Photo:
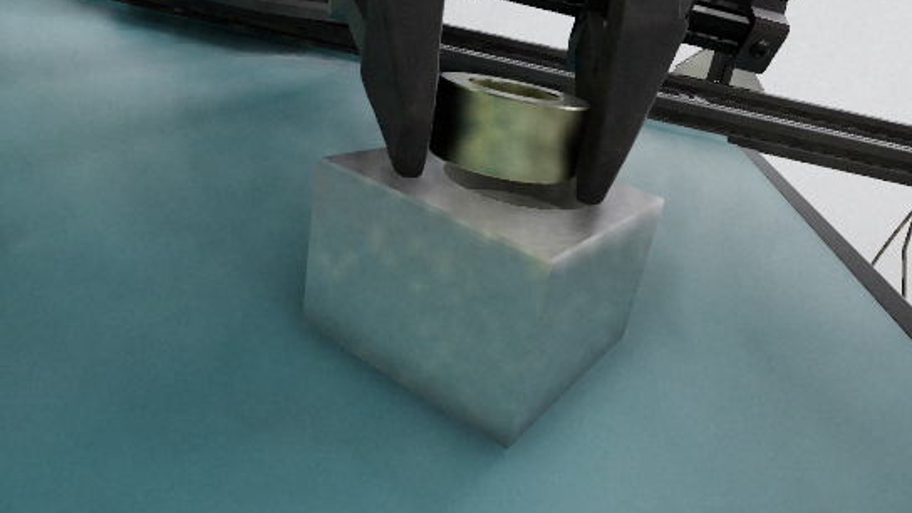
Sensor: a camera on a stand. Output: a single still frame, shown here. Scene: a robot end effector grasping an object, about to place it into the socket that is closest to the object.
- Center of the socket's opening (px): (520, 179)
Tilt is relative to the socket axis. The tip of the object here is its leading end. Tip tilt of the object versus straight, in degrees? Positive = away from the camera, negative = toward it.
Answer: -2°
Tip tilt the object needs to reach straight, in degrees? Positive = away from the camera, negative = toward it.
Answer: +2°
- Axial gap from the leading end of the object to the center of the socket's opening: 0.39 cm
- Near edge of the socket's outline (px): (516, 205)
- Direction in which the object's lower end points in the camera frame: [-0.20, 0.93, 0.30]
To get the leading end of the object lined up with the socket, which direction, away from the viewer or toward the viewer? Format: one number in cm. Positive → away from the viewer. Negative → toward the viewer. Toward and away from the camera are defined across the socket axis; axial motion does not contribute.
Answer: 0.36
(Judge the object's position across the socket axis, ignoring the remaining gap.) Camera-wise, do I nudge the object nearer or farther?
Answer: farther
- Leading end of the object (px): (501, 159)
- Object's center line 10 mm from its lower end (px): (513, 101)
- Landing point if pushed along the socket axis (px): (497, 181)
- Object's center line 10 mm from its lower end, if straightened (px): (513, 101)
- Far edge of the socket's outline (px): (523, 159)
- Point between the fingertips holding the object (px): (509, 147)
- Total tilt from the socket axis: 2°
